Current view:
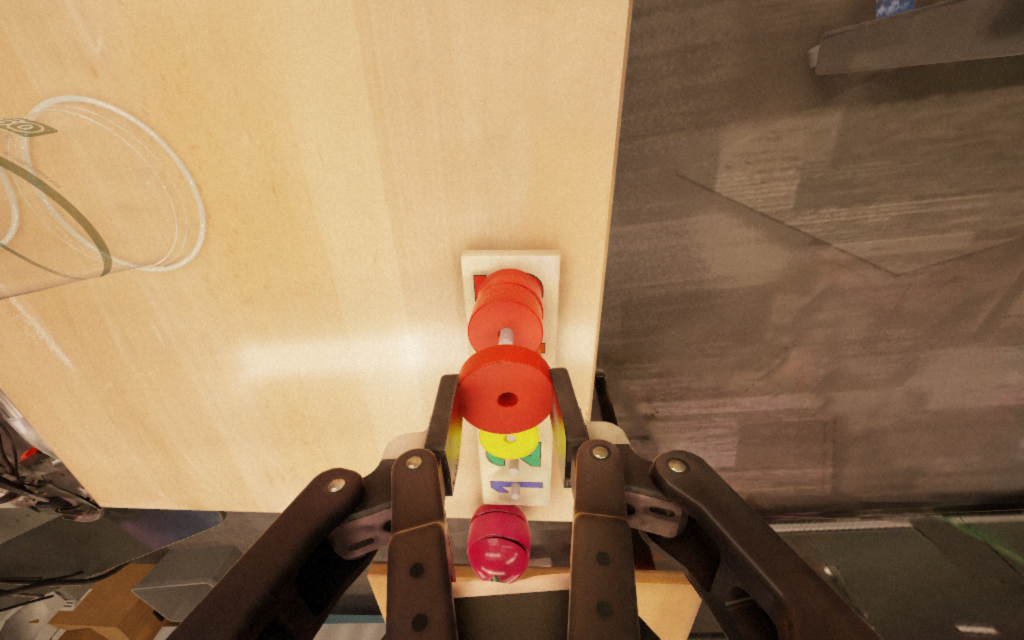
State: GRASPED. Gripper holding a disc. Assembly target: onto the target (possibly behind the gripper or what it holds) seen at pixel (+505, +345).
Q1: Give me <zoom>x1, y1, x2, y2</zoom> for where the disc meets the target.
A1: <zoom>430, 280, 590, 440</zoom>
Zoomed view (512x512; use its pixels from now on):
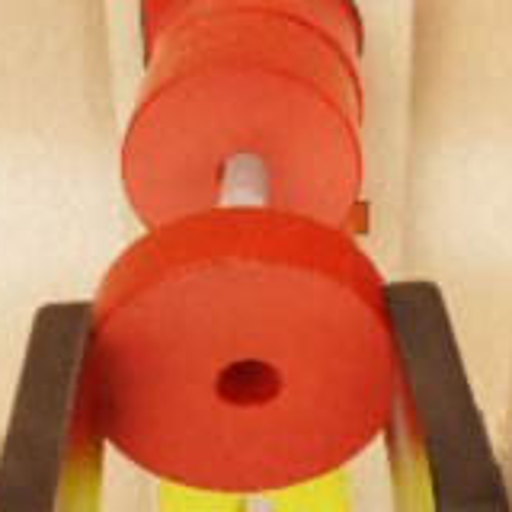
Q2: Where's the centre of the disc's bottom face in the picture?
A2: (241, 326)
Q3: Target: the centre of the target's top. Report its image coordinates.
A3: (242, 209)
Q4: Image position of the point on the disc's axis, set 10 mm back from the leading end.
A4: (243, 384)
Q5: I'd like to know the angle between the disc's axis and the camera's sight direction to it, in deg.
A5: 41 degrees
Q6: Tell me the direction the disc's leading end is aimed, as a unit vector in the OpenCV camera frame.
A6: [-0.03, -0.53, 0.85]
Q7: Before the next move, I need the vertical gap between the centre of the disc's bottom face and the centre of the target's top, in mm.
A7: 30.2 mm
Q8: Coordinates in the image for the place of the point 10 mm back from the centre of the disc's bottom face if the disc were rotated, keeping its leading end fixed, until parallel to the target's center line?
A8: (236, 380)
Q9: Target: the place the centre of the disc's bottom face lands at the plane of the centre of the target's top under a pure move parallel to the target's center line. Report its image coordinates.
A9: (254, 195)
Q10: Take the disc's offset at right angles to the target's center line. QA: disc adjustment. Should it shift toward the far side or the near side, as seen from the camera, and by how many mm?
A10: Far side, 2.7 mm
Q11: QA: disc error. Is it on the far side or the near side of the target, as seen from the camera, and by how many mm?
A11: Near side, 2.7 mm
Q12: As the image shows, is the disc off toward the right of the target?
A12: Yes
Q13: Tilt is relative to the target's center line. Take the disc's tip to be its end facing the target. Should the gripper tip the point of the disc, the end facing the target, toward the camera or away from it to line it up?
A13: Away from it
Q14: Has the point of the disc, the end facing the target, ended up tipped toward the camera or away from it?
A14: Toward the camera
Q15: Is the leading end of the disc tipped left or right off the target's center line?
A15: Left
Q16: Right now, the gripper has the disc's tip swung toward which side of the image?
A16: Left
